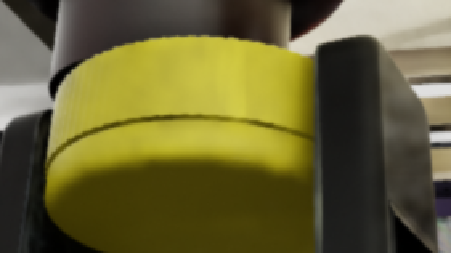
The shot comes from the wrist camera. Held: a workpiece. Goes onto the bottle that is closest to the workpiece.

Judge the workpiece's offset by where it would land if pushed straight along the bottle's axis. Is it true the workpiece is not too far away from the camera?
Yes
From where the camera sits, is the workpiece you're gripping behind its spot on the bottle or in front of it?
In front
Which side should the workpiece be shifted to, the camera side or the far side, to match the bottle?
The far side, 3.3 mm.
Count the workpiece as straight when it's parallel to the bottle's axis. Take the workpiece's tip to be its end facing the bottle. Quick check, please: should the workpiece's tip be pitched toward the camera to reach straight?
Yes
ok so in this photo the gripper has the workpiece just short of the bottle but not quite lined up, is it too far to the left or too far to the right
too far to the right
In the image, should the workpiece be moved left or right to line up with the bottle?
Left
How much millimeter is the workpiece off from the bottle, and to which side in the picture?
5.6 mm to the right
